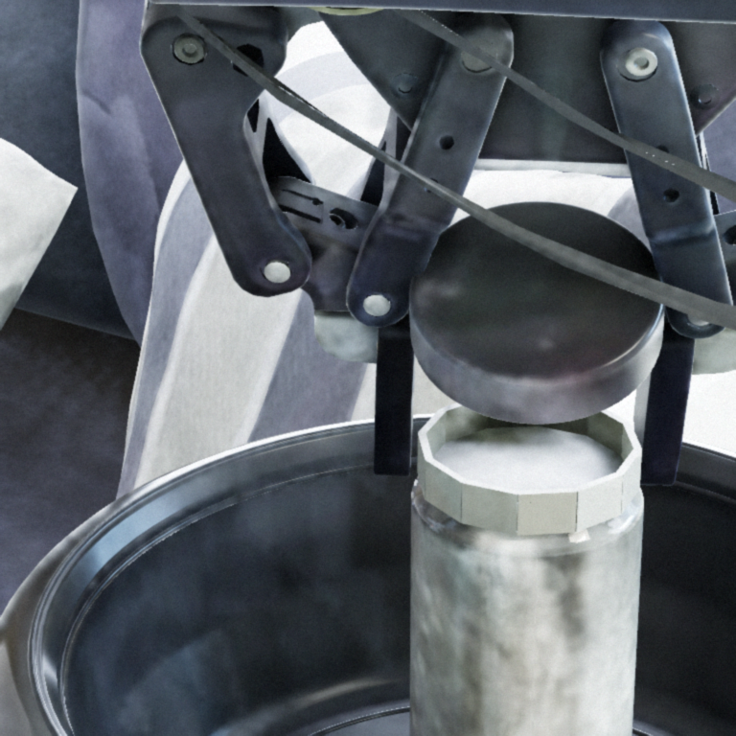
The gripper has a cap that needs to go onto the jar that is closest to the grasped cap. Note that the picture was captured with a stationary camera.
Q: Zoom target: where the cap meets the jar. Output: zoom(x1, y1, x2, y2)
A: zoom(290, 100, 720, 530)
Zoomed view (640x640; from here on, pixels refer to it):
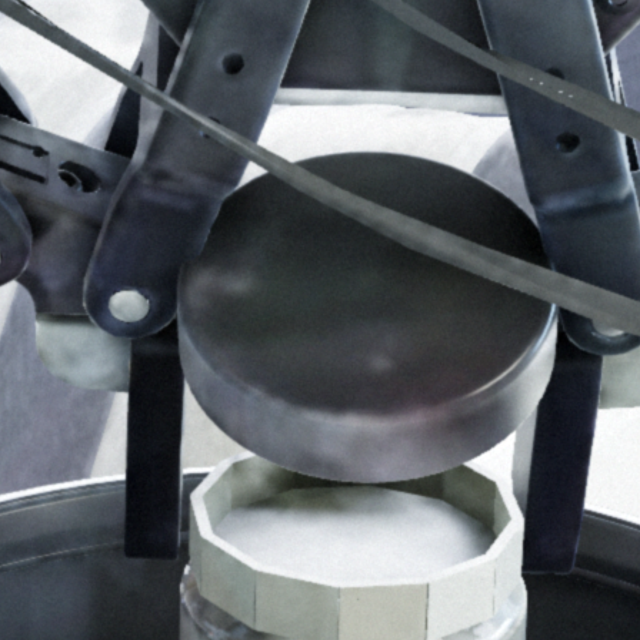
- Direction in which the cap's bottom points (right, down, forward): [0.04, 0.67, 0.74]
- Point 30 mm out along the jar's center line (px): (363, 272)
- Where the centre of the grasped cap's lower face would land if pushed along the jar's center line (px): (363, 439)
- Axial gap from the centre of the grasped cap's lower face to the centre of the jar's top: 12.9 mm
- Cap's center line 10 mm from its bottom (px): (367, 284)
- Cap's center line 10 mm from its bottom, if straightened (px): (369, 265)
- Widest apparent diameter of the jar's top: 331 px
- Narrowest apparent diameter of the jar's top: 154 px
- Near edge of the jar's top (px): (353, 587)
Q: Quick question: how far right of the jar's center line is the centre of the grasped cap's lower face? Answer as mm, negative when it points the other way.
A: 0.6
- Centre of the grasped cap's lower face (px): (366, 342)
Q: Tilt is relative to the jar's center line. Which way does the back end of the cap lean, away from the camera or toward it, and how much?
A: Toward the camera, 22.0 degrees.
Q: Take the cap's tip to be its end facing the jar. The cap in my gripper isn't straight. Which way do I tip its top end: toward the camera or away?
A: Away from the camera.
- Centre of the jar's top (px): (356, 507)
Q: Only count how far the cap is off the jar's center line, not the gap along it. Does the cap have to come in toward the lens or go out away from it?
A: in
